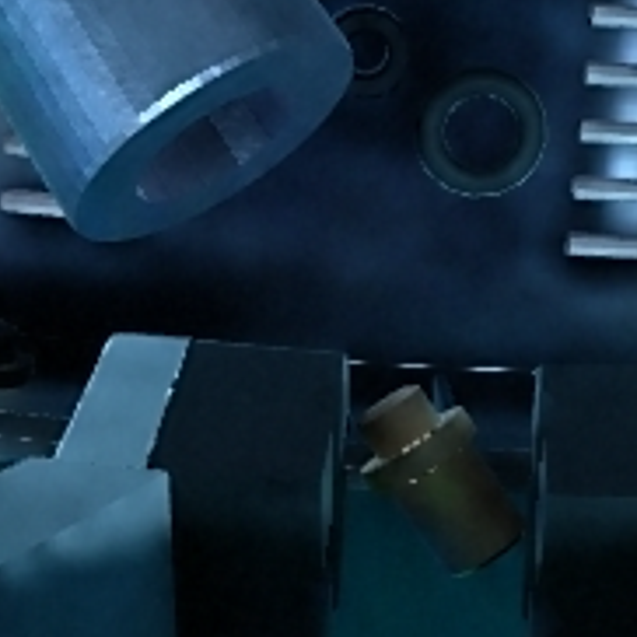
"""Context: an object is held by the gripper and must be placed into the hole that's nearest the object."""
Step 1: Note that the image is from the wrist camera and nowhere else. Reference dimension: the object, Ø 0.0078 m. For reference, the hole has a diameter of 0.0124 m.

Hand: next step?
Swing the object's tail end 14° toward the camera, pivoting on its leading end. Shift the object 1.7 mm toward the camera. Then guide it straight in.
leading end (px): (384, 400)
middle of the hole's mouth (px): (217, 145)
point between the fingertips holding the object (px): (439, 438)
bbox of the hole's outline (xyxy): [137, 87, 295, 201]
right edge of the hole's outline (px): (296, 94)
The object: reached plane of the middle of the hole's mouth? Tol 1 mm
no
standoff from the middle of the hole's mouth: 19.8 mm
